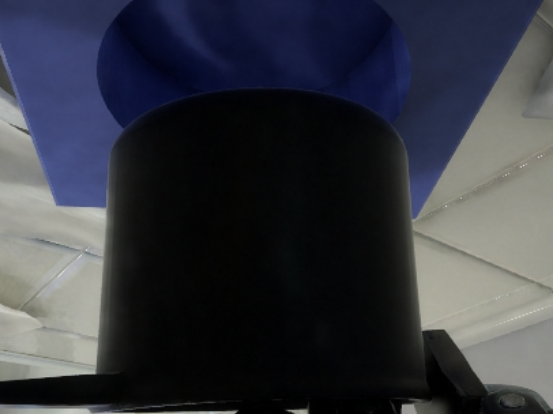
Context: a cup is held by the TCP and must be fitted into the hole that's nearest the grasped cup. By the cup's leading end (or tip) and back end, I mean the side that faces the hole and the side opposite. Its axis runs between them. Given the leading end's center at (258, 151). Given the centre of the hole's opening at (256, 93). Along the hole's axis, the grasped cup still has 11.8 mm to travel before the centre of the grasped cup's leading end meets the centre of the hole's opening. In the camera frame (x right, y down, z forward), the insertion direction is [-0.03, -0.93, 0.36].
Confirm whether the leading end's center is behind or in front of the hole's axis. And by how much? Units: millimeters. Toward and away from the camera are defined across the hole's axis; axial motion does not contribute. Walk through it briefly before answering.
Leading end at (258, 151), hole at (256, 93)
Gap along the axis ≈ 11.8 mm
Pushed straight in, it lands at (257, 111)
Its miss has a component of 17.9 px away from the viewer
Scale that way ≈ 2.71 px/mm
Offset = 17.9 / 2.71 = 6.6 mm
Answer: 6.6 mm behind
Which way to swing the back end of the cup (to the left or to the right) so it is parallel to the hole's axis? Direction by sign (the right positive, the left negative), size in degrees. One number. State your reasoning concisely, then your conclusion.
Leading end at (258, 151)
50 mm back along its center line: (265, 355)
If it were straight, that would be at (261, 345)
The difference has a component of 3.5 px to the right
At about 4.46 px/mm, that's 3.5 / 4.46 = 0.8 mm
Its back end leans asin(0.8 / 50) = 1° that way, so its leading end points to the left
Answer: -1
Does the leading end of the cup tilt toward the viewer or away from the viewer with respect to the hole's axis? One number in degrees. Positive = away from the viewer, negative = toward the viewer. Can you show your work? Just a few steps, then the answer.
If it were straight, the cup would be seen about 55° from end-on
It's seen about 67° from end-on
Its back end leans 67 - 55 = 12° away from the viewer, so its leading end points toward the viewer
Answer: -12
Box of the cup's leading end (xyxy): [116, 82, 397, 197]
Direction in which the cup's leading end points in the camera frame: [-0.04, -0.99, 0.15]
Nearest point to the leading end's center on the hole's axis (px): (257, 134)
